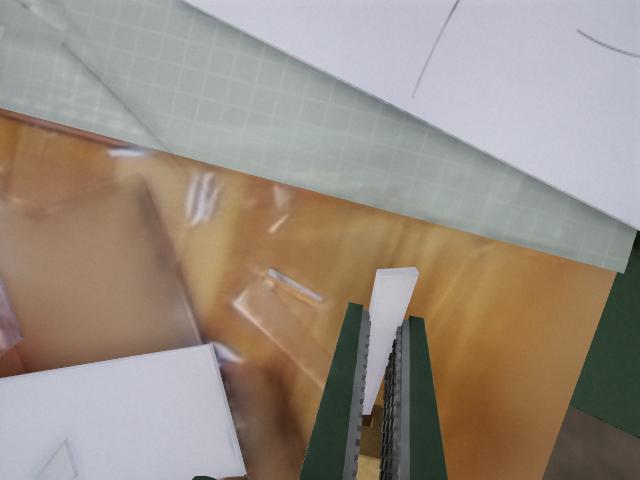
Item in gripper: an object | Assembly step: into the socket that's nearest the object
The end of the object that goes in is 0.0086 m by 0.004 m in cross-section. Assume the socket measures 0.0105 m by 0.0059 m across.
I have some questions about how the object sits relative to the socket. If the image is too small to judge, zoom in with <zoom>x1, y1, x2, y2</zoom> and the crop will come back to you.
<zoom>300, 320, 430, 450</zoom>
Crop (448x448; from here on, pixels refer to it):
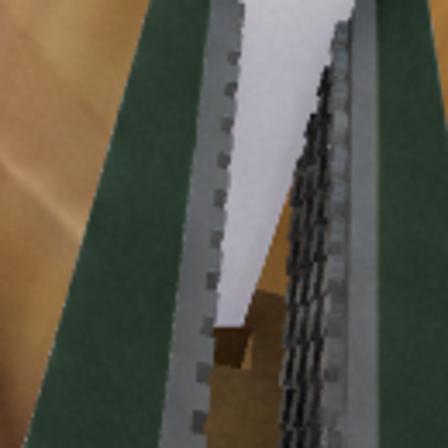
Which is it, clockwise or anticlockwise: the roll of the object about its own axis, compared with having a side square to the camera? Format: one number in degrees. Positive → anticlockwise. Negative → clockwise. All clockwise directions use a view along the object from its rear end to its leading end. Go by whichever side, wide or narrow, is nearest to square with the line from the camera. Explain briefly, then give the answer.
Across its leading end, its midline runs from (174,312) to (238,315)
Square to the camera, that would run from (174,304) to (238,323)
So it's rolled about 20° anticlockwise
Answer: 20
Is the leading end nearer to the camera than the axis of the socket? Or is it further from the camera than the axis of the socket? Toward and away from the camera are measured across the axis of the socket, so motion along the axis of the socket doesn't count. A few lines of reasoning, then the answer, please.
Leading end at (206,314), socket at (199,336)
Gap along the axis ≈ 0.8 mm
Pushed straight in, it lands at (205,319)
Its miss has a component of 18.3 px further from the camera
Scale that way ≈ 7.23 px/mm
Offset = 18.3 / 7.23 = 2.5 mm
Answer: Further
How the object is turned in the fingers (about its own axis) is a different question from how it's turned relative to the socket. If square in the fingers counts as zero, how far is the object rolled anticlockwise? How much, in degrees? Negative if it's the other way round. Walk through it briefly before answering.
Across its leading end, its midline runs from (174,312) to (238,315)
Square in the fingers, that would run from (174,306) to (239,321)
So it's rolled about 14° anticlockwise
Answer: 14
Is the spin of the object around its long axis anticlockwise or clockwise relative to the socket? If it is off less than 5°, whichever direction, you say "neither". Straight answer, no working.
Anticlockwise
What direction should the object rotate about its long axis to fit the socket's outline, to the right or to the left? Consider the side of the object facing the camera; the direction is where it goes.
Left
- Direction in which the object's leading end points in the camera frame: [-0.16, 0.88, 0.44]
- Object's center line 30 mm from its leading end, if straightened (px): (275,72)
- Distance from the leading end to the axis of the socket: 2.5 mm
